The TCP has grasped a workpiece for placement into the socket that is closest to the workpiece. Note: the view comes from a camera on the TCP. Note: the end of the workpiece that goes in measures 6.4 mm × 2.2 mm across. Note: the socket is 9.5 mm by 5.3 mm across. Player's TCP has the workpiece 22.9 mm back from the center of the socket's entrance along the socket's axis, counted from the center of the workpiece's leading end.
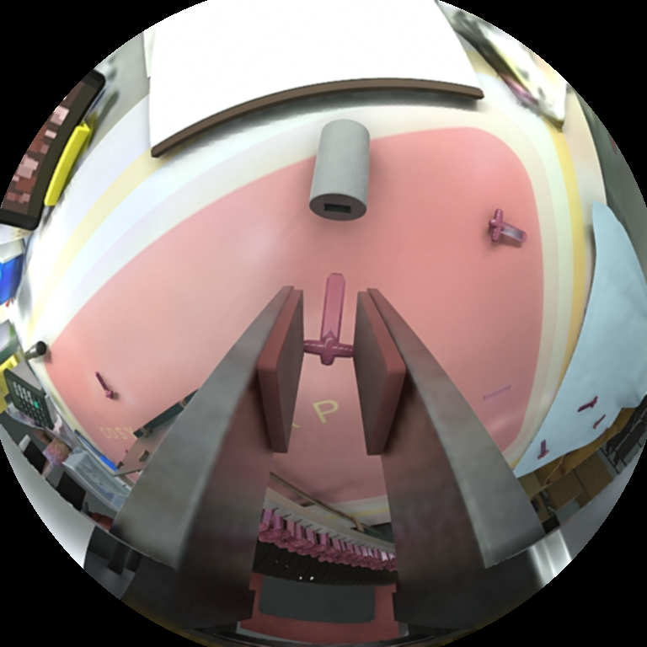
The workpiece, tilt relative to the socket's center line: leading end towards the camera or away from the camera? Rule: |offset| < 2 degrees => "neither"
neither

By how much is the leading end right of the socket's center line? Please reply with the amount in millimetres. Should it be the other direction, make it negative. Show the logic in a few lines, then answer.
Leading end at [336, 273], socket at [337, 208]
Gap along the axis ≈ 22.9 mm
Pushed straight in, it lands at [342, 214]
Its miss has a component of 5.9 px right
Scale that way ≈ 2.82 px/mm
Offset = 5.9 / 2.82 = 2.1 mm
Answer: 2.1

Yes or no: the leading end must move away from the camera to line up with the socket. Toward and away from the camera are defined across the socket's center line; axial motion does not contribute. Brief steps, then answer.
Leading end at [336, 273], socket at [337, 208]
Gap along the axis ≈ 22.9 mm
Pushed straight in, it lands at [342, 214]
Its miss has a component of 5.7 px away from the camera
Scale that way ≈ 1.3 px/mm
Offset = 5.7 / 1.3 = 4.4 mm
Answer: No

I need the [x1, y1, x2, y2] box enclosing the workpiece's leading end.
[328, 272, 345, 275]

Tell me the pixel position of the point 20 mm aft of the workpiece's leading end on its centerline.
[330, 332]

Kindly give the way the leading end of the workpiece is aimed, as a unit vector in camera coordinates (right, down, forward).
[0.11, -0.99, 0.01]

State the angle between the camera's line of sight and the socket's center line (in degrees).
61

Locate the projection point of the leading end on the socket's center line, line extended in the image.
[330, 270]

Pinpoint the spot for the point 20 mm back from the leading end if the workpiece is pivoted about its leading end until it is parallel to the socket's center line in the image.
[330, 332]

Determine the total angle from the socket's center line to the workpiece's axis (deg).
1
